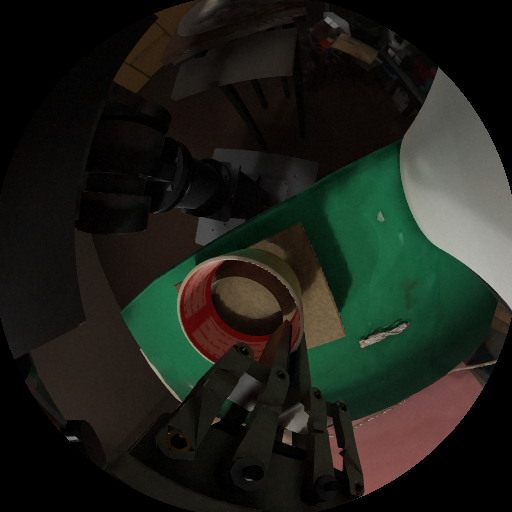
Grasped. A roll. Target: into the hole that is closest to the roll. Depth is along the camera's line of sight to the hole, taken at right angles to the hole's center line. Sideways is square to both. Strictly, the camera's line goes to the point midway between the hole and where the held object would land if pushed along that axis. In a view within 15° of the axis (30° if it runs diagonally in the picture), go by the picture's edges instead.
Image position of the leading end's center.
(252, 296)

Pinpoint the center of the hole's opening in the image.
(239, 317)

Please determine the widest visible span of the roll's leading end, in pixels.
95 px

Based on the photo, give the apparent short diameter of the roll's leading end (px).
87 px

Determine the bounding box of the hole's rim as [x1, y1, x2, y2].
[202, 276, 282, 350]

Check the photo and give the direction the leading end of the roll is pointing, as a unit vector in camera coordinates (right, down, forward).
[0.20, -0.12, 0.97]

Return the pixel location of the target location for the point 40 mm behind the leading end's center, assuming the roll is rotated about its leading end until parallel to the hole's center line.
(234, 320)

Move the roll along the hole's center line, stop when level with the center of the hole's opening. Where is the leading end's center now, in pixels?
(255, 292)

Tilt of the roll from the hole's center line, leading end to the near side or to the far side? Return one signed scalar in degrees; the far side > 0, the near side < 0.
5

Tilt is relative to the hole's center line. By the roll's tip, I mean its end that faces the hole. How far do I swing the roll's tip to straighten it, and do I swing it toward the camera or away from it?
5°, toward the camera

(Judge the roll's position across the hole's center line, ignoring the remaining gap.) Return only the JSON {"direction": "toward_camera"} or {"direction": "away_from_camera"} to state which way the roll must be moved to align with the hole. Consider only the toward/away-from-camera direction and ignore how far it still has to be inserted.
{"direction": "away_from_camera"}

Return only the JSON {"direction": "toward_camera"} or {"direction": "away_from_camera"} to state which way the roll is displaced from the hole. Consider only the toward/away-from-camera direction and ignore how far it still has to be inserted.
{"direction": "toward_camera"}
